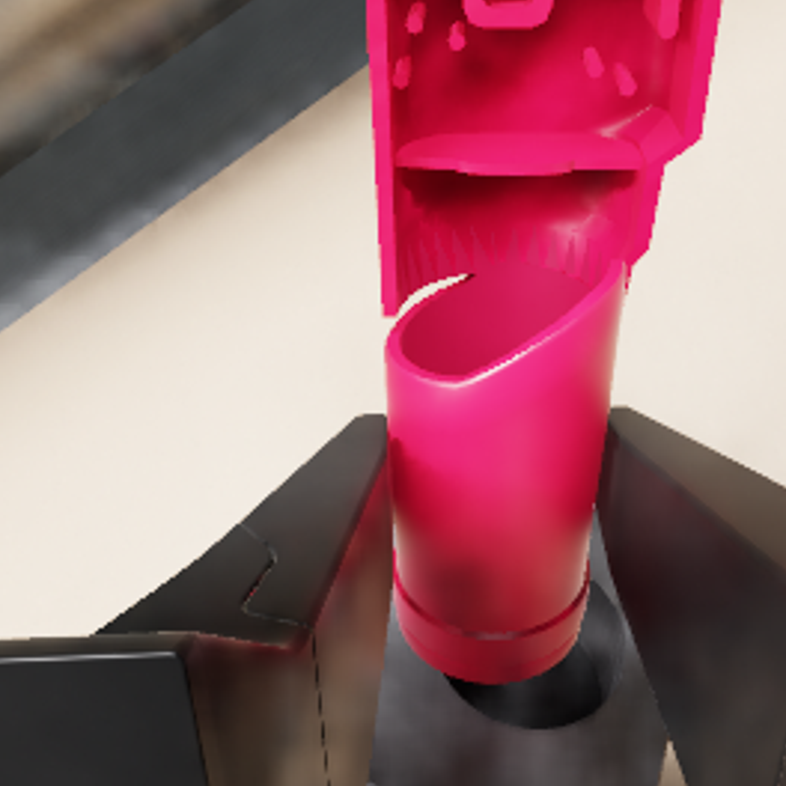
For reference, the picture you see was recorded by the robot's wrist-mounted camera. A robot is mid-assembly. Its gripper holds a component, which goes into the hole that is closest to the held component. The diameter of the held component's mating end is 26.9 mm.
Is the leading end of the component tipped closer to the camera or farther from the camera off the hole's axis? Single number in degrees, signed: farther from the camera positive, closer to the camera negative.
-11
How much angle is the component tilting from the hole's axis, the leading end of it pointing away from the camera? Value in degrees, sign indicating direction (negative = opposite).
-11
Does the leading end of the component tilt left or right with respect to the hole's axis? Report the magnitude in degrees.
right, 6 degrees
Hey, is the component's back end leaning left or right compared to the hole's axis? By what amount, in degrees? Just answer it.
left, 6 degrees
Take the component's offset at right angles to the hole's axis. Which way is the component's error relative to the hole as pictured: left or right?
Left
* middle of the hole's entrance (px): (528, 633)
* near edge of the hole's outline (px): (509, 725)
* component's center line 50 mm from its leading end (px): (500, 299)
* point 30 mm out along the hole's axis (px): (560, 517)
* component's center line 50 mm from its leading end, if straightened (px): (535, 363)
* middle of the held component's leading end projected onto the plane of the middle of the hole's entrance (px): (484, 630)
